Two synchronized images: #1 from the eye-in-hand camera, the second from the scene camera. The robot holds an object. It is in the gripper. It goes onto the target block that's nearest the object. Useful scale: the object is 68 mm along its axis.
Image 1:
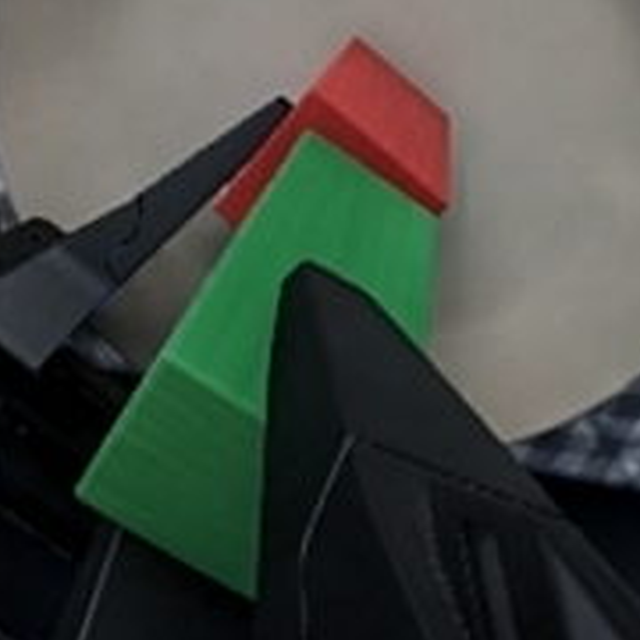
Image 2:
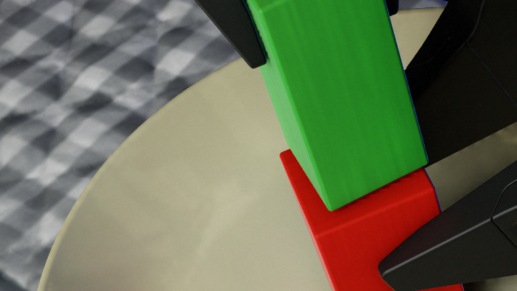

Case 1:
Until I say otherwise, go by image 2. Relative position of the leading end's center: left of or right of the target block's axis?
Right
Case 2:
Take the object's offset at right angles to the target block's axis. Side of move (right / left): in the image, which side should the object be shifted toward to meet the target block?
Left
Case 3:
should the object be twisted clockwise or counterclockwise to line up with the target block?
clockwise
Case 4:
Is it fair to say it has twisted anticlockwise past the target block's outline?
Yes
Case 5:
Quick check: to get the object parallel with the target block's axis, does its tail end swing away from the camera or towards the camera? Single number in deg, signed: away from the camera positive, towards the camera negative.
0
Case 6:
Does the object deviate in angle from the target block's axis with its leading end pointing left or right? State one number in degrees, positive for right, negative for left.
0
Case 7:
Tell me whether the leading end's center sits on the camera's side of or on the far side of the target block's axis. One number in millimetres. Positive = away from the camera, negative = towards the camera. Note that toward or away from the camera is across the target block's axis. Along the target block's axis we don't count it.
3.5
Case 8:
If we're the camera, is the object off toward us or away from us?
away from us
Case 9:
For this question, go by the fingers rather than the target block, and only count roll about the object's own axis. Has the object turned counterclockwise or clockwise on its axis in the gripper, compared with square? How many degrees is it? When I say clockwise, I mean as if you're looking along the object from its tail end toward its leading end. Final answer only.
Counterclockwise, 7 degrees
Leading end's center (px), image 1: (332, 228)
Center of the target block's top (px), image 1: (326, 207)
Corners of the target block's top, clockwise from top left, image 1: (312, 86), (452, 206), (338, 313), (210, 210)
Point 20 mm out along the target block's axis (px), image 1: (305, 258)
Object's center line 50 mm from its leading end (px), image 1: (265, 401)
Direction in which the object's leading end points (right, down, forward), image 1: [0.24, -0.52, 0.82]
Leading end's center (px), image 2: (357, 154)
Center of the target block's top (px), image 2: (354, 168)
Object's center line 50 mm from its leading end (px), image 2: (310, 9)
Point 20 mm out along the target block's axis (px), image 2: (337, 114)
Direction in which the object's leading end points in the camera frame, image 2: [0.26, 0.67, 0.70]
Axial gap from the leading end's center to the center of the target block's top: 1.2 mm
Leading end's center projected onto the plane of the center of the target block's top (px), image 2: (358, 157)
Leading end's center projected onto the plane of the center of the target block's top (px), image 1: (333, 226)
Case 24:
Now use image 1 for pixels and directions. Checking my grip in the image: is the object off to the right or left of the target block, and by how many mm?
Right, 2.4 mm
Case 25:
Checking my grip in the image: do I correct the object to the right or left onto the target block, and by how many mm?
Left, 2.4 mm
